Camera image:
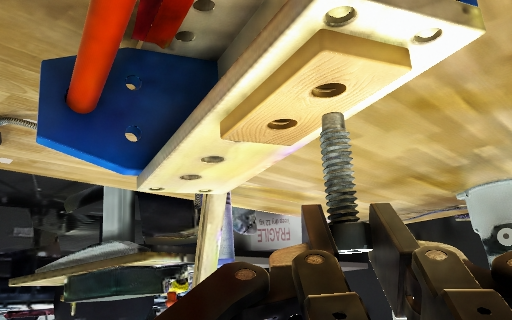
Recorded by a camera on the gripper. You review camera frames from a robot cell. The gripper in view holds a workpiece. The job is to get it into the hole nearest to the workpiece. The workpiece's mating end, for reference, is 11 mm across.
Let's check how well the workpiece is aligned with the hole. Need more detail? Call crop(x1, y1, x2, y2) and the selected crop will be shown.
crop(230, 40, 400, 210)
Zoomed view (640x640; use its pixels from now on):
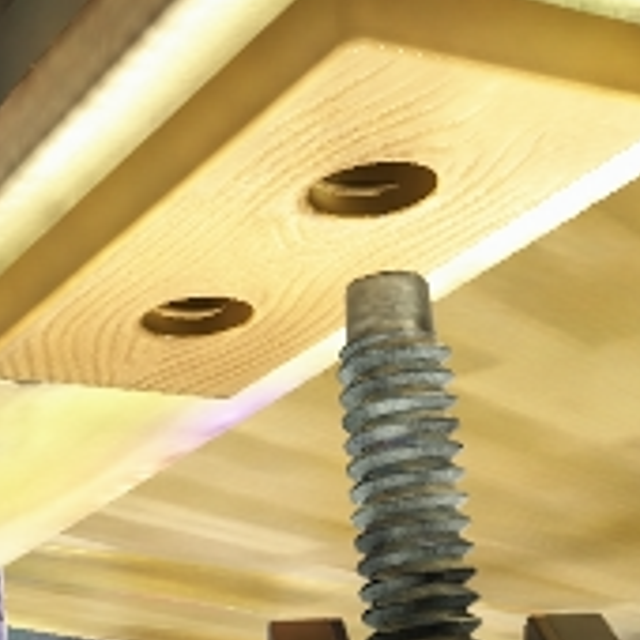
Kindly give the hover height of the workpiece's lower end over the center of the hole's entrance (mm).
11
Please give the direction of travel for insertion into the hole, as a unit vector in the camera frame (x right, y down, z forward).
[-0.07, -0.95, 0.29]
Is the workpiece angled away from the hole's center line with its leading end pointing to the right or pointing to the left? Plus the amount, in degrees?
1° right
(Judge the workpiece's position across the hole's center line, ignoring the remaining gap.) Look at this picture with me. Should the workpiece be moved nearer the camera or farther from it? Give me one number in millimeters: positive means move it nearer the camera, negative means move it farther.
-2 mm
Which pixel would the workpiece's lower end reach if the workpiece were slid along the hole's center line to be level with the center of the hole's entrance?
[372, 183]
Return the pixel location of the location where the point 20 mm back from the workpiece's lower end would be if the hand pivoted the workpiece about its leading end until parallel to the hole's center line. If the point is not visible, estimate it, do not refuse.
[410, 473]
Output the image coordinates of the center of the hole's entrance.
[372, 192]
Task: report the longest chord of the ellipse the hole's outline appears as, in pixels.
134
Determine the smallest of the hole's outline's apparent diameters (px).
54
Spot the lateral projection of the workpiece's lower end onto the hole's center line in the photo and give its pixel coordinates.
[385, 290]
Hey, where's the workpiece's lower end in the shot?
[385, 282]
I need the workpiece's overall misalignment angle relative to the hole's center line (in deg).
2
